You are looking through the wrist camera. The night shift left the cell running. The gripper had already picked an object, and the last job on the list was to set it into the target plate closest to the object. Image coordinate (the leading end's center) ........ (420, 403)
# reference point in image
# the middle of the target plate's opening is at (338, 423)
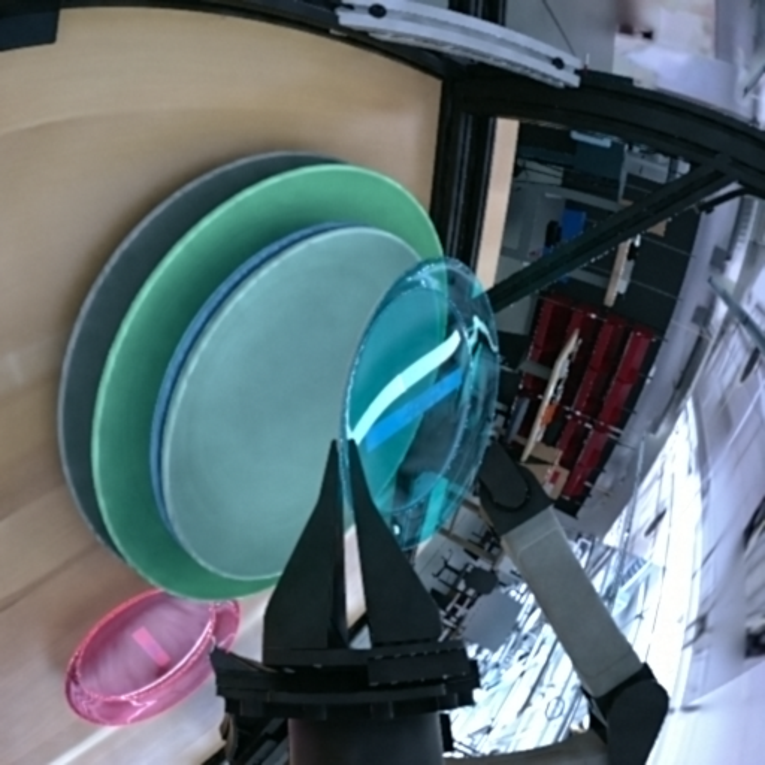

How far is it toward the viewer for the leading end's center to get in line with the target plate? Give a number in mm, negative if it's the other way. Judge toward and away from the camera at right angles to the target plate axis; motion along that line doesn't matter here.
+24.9

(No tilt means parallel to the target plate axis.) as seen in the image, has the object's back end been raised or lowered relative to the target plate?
it's been raised.

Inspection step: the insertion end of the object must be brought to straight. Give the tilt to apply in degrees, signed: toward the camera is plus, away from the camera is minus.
10.5°

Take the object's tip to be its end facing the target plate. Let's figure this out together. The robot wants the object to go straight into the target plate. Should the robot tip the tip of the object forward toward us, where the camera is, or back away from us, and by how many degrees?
Forward toward us, 10.5 degrees.

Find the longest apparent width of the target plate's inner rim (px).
372 px

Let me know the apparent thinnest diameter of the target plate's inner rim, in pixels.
219 px

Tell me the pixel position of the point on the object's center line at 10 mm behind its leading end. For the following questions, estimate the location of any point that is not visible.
(436, 407)

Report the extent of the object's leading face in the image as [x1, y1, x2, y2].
[339, 285, 470, 516]

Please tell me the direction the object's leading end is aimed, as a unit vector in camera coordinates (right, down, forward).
[-0.79, -0.14, 0.60]

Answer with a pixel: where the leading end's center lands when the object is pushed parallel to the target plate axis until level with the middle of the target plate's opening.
(382, 385)

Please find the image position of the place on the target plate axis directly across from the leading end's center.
(378, 445)
